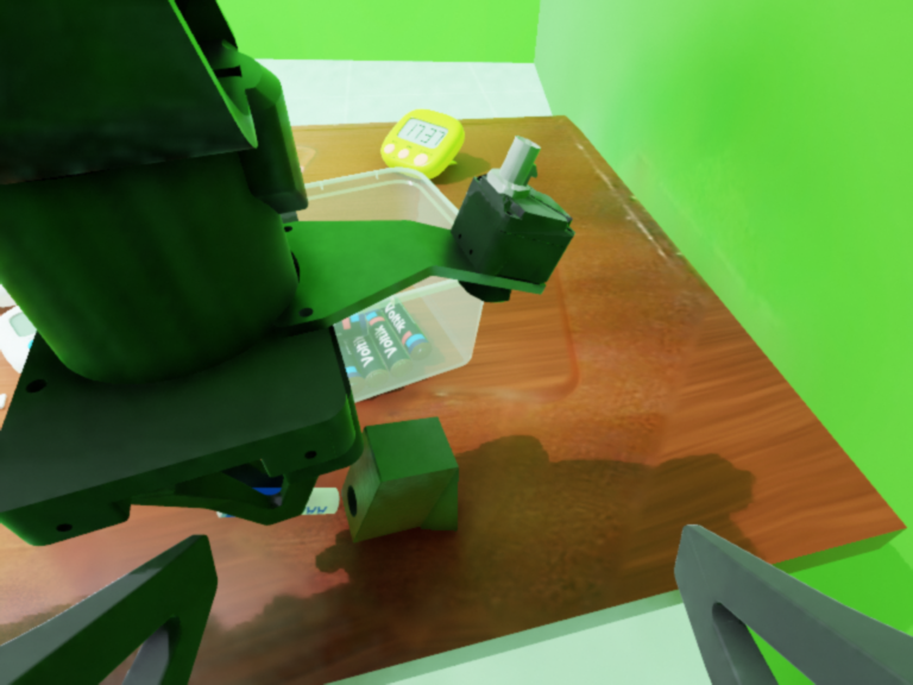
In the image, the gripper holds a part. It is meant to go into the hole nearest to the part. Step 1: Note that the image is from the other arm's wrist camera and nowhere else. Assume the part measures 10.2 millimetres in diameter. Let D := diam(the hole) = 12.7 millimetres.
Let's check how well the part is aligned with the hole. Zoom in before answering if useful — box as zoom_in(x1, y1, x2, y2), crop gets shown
zoom_in(250, 450, 370, 570)
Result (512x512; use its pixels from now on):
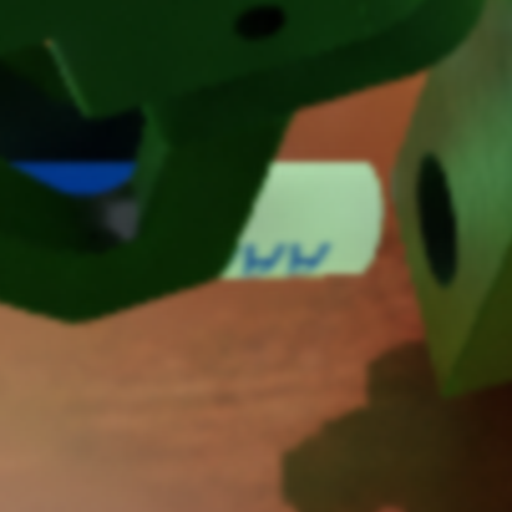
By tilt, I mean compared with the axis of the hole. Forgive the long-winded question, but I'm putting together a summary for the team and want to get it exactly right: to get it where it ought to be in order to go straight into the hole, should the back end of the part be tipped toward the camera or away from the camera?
Away
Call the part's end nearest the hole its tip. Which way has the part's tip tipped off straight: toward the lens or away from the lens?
Away from the lens, by 10°.
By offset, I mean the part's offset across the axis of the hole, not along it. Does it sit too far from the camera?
Yes.
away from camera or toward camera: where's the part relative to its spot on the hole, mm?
away from camera, 4.5 mm
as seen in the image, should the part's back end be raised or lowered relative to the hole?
it should be lowered.
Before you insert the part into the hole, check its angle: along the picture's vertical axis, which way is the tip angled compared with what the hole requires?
Down
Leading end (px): x=364, y=217
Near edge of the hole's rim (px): x=455, y=216
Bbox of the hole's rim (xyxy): [417, 152, 457, 288]
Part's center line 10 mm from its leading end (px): x=264, y=219
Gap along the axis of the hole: 5.7 mm
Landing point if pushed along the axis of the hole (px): x=422, y=205
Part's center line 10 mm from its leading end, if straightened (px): x=260, y=238
